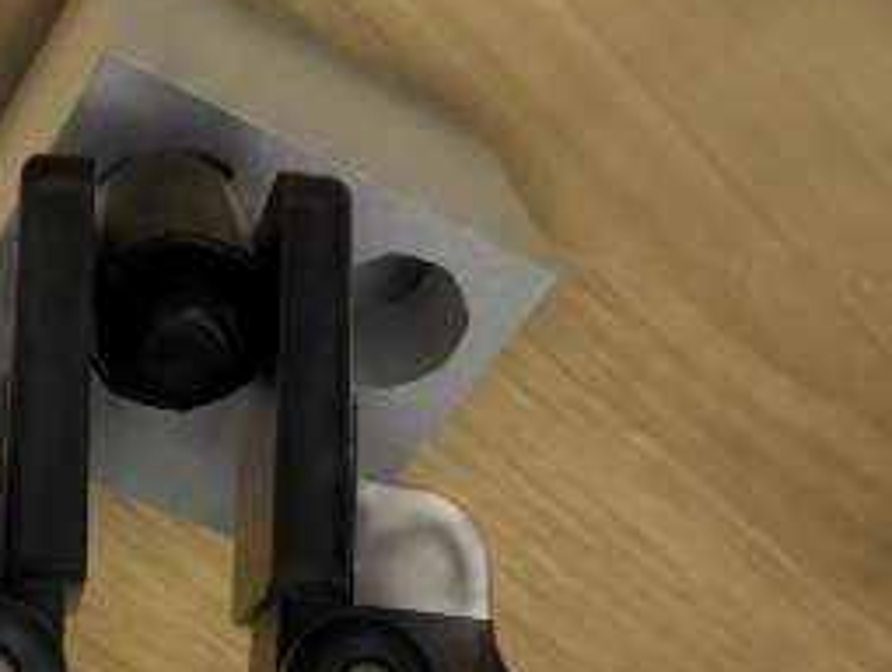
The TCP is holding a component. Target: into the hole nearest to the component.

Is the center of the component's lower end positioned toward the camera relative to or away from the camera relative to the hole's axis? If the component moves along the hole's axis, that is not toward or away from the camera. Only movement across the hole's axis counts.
toward

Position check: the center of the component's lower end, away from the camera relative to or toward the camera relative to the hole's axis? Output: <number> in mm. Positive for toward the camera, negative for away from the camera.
4

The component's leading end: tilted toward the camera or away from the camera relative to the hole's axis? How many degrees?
away, 6°

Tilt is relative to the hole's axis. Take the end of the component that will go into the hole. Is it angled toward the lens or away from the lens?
Away from the lens
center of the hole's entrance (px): (169,220)
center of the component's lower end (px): (165,223)
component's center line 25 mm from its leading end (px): (179,339)
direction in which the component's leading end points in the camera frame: [-0.07, -0.39, 0.92]
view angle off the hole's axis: 30°
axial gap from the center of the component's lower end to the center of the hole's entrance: 7 mm
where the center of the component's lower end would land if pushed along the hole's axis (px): (162,190)
